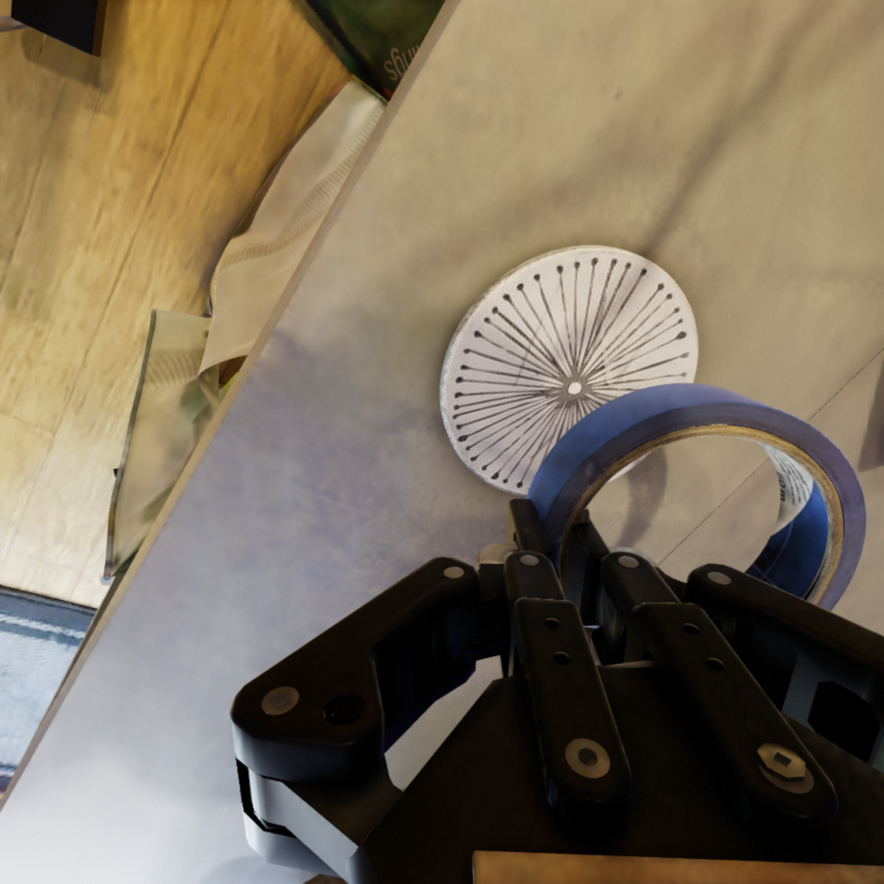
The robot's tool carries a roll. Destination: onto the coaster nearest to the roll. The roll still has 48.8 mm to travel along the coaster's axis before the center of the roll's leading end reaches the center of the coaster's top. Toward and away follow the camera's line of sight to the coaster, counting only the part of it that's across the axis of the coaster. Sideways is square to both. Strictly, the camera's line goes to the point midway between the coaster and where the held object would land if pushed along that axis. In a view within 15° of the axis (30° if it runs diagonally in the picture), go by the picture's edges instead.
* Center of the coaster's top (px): (573,389)
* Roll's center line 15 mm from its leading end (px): (683,539)
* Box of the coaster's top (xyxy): [442, 248, 699, 498]
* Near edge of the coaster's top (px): (488,294)
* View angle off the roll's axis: 34.9°
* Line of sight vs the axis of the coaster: 34.2°
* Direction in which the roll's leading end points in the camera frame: [0.01, -0.33, 0.95]
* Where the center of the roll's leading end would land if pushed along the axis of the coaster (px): (600,444)

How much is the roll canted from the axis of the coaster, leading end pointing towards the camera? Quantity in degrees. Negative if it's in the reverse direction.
-15.2

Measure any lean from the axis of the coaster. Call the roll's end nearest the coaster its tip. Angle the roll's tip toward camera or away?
toward

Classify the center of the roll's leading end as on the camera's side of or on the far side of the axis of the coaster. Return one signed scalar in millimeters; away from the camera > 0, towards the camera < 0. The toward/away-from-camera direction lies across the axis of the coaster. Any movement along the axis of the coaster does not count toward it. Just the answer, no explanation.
29.9

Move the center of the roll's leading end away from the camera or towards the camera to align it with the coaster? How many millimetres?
29.9 mm towards
